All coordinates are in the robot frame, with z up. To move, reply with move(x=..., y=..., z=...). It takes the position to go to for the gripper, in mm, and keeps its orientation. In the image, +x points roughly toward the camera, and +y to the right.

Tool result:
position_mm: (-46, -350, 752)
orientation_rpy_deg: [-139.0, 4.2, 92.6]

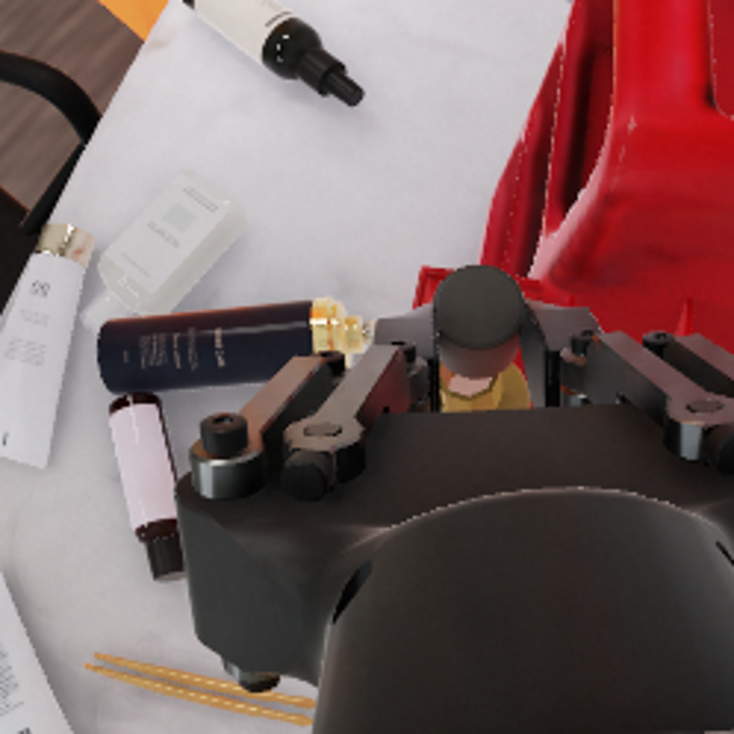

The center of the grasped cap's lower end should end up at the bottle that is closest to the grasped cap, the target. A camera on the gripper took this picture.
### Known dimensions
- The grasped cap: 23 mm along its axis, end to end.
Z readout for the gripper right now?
752 mm

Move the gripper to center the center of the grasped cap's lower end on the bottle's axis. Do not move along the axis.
move(x=-42, y=-353, z=752)
